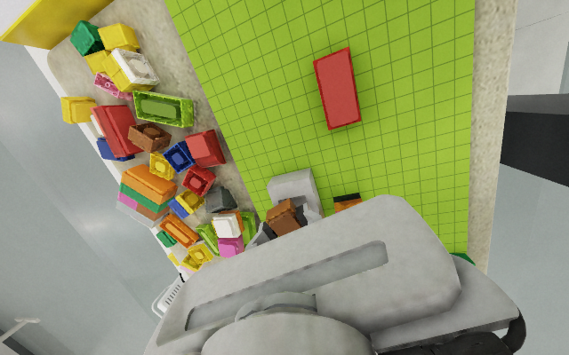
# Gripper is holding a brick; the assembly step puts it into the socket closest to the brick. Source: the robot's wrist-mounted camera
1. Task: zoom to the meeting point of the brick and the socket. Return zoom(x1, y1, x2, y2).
zoom(230, 160, 330, 260)
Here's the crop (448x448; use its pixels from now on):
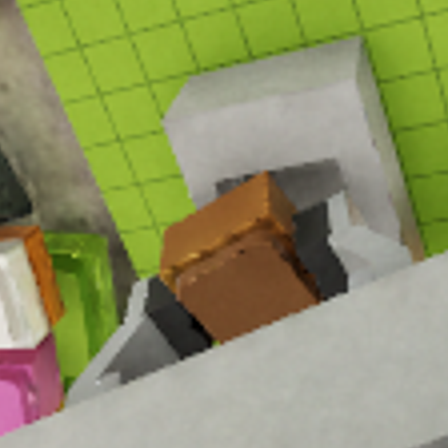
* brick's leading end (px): [249, 242]
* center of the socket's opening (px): [292, 223]
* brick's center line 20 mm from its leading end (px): [250, 292]
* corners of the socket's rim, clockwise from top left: [213, 181], [336, 156], [371, 265], [252, 283]
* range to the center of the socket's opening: 21.5 cm
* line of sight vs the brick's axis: 36°
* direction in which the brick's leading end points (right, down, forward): [-0.01, -0.41, 0.91]
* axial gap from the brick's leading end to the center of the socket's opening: 7.2 mm
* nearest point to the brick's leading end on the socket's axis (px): [289, 238]
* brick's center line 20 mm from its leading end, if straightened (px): [234, 290]
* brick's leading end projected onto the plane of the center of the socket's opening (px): [253, 227]
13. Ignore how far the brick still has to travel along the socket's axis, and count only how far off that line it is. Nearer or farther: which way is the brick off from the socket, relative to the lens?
Farther
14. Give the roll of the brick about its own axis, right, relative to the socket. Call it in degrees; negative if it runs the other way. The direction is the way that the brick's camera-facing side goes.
-16
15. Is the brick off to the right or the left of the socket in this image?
The left
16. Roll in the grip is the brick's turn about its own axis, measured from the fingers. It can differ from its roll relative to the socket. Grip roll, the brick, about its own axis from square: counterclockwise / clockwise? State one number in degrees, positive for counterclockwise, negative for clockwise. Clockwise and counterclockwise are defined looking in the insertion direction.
6
